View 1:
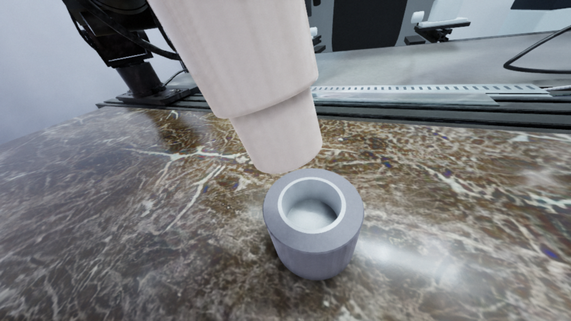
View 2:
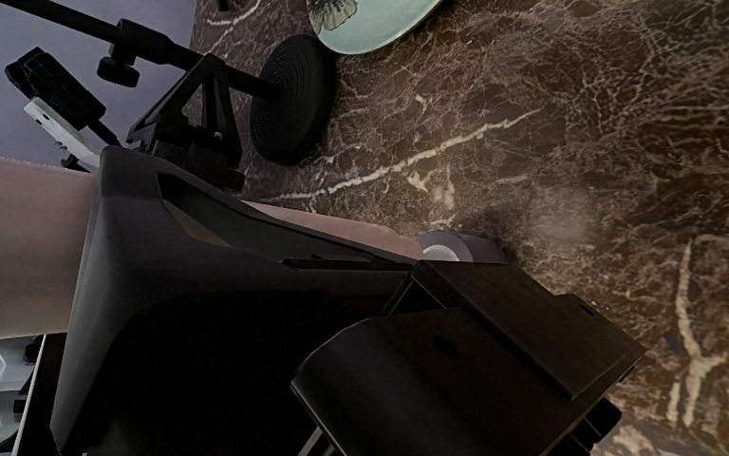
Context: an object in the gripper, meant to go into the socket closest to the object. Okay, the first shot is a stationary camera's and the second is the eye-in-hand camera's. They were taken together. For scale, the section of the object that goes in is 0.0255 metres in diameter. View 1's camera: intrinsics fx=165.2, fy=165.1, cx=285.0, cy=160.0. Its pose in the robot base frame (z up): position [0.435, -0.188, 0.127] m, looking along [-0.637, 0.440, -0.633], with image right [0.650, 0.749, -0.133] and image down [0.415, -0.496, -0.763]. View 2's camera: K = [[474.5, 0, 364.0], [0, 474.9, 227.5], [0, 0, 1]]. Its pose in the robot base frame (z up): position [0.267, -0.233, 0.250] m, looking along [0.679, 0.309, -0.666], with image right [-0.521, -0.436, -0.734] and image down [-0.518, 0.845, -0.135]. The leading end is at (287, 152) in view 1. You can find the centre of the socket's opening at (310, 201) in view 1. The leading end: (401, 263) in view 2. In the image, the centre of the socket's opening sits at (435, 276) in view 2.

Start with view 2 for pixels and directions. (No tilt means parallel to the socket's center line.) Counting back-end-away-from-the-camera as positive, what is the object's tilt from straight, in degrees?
-13 degrees
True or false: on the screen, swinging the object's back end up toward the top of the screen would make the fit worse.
False
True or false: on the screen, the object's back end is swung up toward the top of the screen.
False
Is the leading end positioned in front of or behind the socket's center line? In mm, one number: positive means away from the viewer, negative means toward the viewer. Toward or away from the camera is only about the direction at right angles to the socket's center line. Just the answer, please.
-6.2
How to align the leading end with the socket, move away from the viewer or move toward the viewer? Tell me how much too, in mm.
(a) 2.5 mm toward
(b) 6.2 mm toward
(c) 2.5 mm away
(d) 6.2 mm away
d
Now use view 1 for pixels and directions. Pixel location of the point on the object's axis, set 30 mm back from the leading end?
(252, 58)
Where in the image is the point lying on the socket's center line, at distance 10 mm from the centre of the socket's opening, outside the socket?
(309, 187)
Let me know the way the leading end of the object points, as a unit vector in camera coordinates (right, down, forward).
[0.32, 0.80, 0.51]
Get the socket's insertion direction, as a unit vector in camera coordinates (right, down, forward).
[0.13, 0.76, 0.63]
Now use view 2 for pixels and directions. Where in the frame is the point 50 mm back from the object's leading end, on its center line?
(332, 260)
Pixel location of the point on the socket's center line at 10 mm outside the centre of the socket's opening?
(422, 275)
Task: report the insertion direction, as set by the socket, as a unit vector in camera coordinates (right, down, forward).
[0.73, 0.14, 0.67]
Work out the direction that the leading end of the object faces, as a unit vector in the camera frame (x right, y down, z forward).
[0.57, 0.08, 0.81]
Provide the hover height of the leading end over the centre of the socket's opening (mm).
32.5 mm
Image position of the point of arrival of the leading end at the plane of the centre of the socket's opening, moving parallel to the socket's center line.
(446, 269)
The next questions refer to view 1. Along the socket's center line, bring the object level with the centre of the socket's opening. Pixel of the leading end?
(296, 205)
